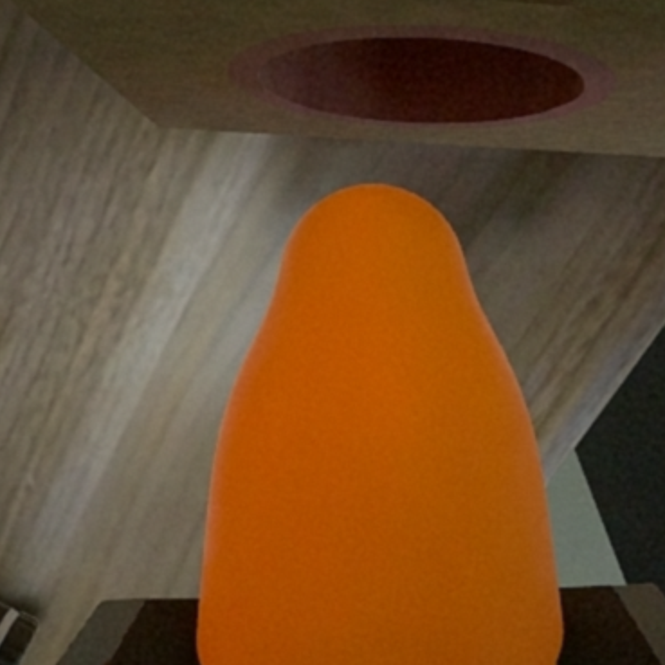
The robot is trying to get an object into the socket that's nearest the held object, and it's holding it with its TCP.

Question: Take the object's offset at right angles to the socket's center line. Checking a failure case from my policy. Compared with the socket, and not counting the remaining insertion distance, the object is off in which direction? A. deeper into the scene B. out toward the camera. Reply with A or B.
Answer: A
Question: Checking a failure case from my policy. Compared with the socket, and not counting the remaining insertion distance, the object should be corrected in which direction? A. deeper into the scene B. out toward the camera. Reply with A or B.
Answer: B
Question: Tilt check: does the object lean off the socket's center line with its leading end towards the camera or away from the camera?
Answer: away
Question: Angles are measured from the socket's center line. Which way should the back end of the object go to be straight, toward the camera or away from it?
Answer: Away from the camera, by 4.1°.
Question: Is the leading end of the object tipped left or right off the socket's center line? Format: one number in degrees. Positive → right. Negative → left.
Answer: -3.9
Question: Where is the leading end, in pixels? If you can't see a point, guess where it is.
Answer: (371, 185)
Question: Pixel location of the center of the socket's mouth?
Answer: (419, 89)
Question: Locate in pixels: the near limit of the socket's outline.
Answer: (428, 37)
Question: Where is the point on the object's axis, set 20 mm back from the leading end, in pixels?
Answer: (374, 362)
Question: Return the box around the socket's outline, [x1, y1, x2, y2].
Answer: [259, 37, 584, 123]
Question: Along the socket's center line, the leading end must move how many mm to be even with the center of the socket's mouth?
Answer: 11.2 mm
